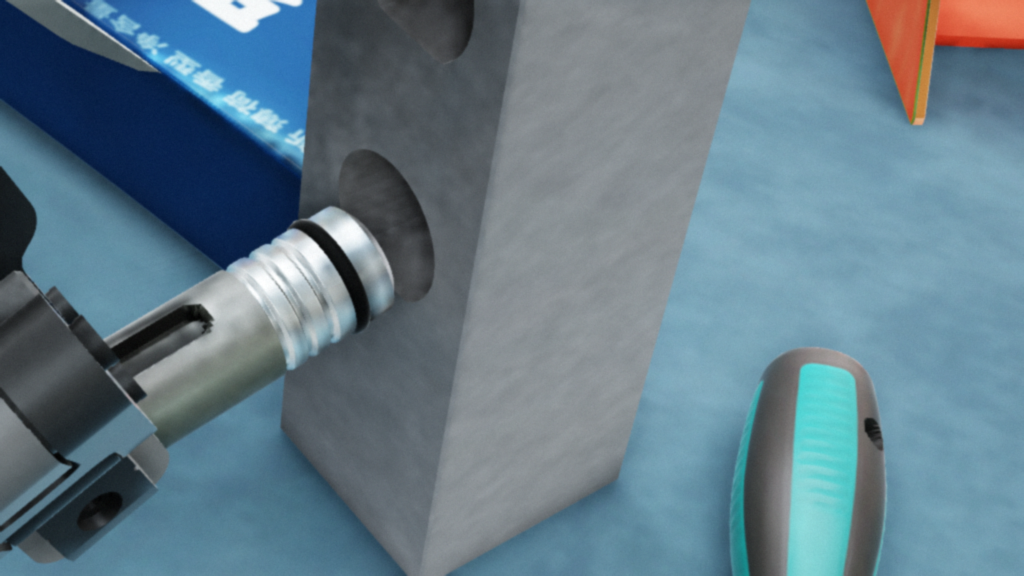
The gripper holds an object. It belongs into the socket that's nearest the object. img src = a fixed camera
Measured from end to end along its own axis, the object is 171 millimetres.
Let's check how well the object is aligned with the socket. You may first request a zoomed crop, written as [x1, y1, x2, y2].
[80, 0, 560, 480]
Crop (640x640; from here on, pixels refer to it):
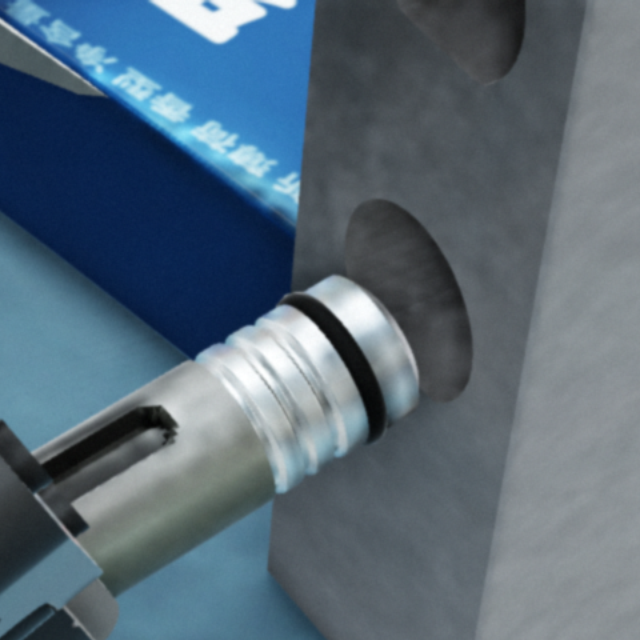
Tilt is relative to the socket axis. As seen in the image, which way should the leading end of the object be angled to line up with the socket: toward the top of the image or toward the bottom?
bottom
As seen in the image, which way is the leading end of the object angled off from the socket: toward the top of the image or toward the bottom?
top
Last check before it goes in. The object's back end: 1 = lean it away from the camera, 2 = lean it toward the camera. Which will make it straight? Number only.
2
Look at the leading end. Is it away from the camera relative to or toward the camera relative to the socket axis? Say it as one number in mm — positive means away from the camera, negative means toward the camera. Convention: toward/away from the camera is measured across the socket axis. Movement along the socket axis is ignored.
3.1
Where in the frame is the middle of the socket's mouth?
(407, 302)
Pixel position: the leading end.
(381, 338)
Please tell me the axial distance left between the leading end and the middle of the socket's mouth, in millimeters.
3.0
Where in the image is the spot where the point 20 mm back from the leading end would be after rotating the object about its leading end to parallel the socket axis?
(227, 406)
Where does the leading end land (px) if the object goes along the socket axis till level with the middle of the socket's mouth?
(404, 328)
